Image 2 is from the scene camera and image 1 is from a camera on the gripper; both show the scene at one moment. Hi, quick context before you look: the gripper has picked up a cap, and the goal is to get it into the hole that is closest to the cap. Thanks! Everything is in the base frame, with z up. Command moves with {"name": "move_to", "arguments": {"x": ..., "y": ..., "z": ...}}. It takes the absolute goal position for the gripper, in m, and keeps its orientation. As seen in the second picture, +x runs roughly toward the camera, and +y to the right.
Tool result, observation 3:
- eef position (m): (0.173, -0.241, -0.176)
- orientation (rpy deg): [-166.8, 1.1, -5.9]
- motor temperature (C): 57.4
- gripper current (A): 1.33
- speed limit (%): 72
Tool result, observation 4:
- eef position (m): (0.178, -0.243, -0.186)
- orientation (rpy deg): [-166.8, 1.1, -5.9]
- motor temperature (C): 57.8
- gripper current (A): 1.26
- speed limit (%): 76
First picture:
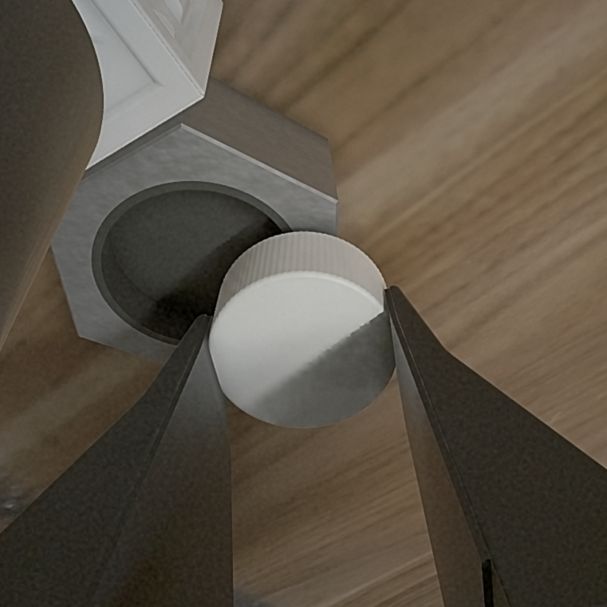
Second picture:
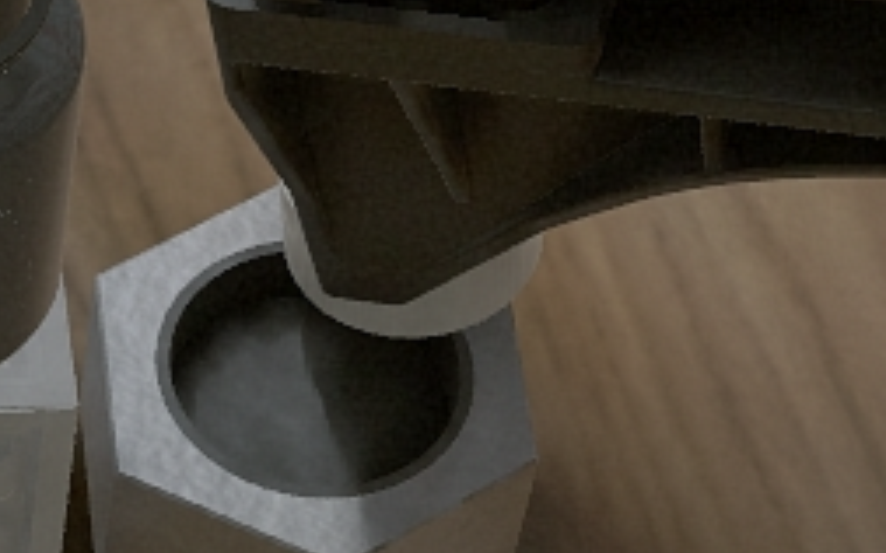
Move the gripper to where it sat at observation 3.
{"name": "move_to", "arguments": {"x": 0.173, "y": -0.241, "z": -0.176}}
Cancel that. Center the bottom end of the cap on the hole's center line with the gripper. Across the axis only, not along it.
{"name": "move_to", "arguments": {"x": 0.198, "y": -0.253, "z": -0.186}}
